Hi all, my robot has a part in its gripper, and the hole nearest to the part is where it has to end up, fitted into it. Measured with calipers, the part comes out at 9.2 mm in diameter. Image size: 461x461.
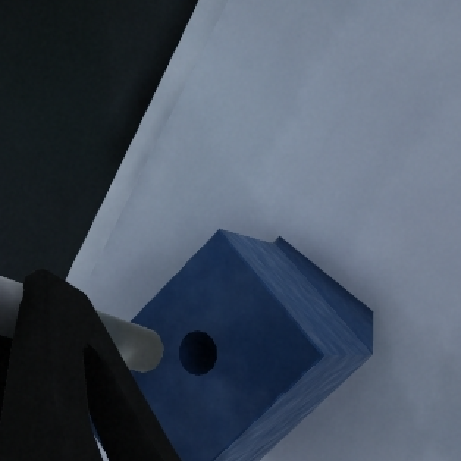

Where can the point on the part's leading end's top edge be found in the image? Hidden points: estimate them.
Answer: (147, 329)

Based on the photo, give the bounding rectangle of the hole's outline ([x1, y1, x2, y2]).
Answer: [179, 331, 217, 375]

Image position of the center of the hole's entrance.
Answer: (197, 353)

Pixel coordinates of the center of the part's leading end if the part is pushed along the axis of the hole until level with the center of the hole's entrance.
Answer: (192, 350)

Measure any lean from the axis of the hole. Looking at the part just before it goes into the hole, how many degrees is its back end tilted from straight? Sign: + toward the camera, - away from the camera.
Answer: +2°

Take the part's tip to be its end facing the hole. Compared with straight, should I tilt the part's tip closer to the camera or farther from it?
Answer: Closer to the camera.

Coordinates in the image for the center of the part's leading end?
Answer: (146, 351)

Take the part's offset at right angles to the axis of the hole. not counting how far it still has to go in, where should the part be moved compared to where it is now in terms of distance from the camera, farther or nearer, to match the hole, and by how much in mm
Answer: nearer, 1 mm

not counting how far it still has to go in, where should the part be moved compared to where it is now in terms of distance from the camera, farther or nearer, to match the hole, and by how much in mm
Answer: nearer, 1 mm

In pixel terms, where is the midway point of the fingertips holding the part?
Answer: (32, 294)

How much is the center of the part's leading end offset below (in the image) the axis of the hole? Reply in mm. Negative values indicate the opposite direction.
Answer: 0

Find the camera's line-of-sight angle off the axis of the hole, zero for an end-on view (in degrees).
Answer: 28°

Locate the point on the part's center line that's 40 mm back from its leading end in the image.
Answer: (36, 317)

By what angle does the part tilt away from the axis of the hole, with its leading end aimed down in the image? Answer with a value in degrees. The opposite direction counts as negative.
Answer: 8
